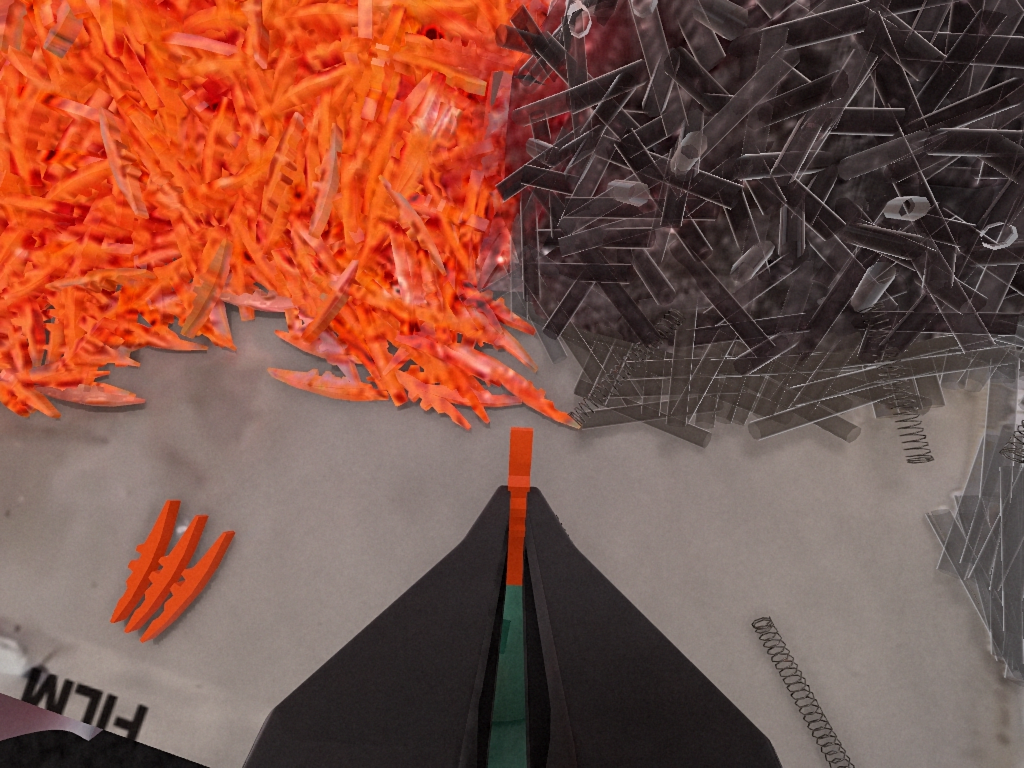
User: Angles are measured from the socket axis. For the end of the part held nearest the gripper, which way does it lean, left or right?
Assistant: left
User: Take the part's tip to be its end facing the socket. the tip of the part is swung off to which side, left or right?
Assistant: right
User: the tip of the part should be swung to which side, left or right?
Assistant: left
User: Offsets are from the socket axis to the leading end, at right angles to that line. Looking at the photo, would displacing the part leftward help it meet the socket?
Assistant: Yes
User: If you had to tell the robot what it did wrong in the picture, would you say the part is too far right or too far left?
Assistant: I'd say it's too far right.
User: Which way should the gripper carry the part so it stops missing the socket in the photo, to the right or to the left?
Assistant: It should carry it to the left.
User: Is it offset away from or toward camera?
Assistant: Away
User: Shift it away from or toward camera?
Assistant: Toward
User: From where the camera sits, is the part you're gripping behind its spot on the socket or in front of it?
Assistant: Behind
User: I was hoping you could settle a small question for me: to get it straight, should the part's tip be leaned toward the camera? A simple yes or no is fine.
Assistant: Yes
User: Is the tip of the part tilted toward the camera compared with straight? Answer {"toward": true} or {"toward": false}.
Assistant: {"toward": false}
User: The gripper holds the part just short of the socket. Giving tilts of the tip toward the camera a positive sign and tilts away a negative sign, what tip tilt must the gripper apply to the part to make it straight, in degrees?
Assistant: +7.0°
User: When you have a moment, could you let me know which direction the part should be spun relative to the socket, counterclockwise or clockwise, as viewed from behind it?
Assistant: Clockwise
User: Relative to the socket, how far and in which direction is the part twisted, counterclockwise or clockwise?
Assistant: It's twisted 8.3° counterclockwise.
